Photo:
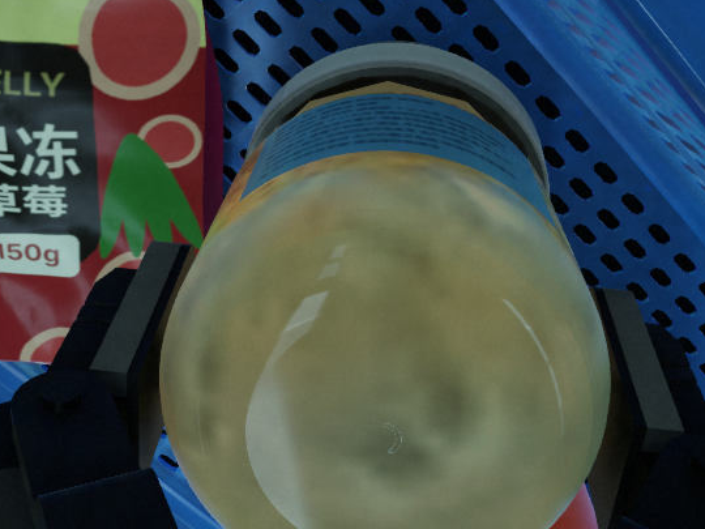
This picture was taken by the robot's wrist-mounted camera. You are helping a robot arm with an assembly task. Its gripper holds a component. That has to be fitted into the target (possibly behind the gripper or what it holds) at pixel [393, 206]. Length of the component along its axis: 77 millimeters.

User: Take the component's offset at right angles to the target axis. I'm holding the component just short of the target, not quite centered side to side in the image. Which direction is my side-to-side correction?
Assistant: Rightward.

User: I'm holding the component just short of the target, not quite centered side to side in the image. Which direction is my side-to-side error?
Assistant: Leftward.

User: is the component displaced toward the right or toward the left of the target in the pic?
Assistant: toward the left

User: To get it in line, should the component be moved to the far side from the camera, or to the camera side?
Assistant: To the far side from the camera, 3 mm.

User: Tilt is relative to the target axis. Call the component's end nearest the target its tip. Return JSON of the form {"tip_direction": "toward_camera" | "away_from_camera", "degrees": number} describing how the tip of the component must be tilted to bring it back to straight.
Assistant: {"tip_direction": "toward_camera", "degrees": 11.3}

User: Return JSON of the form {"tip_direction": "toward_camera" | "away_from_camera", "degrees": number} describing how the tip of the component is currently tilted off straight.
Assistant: {"tip_direction": "away_from_camera", "degrees": 11.3}

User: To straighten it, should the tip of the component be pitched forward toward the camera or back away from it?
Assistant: The tip should be pitched forward toward the camera.
